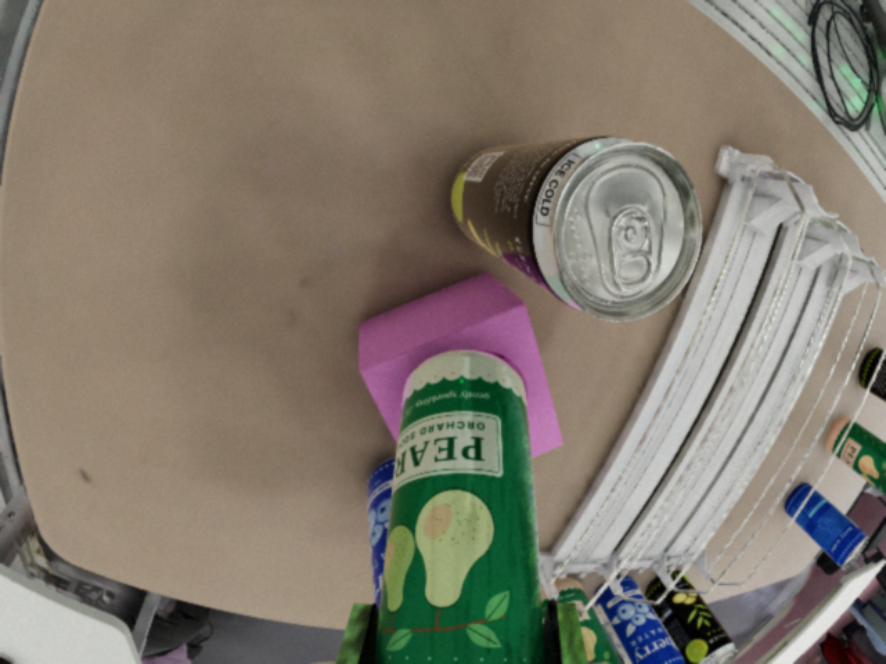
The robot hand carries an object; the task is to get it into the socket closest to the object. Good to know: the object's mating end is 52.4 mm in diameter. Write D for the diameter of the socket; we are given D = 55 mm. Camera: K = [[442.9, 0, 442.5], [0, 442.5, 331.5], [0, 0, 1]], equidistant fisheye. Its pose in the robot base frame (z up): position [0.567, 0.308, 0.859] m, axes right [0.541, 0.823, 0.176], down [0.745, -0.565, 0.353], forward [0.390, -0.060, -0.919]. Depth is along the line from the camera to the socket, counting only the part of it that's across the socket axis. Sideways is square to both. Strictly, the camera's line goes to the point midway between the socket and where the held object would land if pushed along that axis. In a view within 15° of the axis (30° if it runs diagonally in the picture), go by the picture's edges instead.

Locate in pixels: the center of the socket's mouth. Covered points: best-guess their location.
[473, 402]
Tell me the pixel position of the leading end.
[464, 385]
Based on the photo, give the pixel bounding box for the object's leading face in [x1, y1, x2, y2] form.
[411, 348, 518, 416]
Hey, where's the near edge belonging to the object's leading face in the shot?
[441, 351]
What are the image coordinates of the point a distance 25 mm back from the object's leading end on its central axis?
[464, 432]
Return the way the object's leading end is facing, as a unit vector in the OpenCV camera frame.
[0.04, -0.69, 0.72]
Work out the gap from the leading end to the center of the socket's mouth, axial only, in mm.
12.0
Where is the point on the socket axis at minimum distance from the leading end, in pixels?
[479, 415]
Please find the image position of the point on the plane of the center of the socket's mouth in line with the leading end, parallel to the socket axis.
[458, 373]
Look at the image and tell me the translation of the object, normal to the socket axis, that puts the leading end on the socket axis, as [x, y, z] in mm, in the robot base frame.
[17.8, -2.8, 0.0]
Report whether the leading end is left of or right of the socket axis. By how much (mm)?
0.2 mm left
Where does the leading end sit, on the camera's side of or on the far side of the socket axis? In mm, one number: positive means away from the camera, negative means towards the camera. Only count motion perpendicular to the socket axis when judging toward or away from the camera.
-18.0
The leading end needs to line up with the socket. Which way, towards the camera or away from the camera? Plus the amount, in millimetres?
18.0 mm away
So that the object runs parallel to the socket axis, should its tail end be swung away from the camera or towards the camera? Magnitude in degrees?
17.0 degrees towards
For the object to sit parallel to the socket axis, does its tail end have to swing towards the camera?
yes
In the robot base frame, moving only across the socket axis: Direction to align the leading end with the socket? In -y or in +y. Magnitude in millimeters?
2.8 mm -y
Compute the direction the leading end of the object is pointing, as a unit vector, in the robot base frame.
[-0.21, 0.38, -0.90]
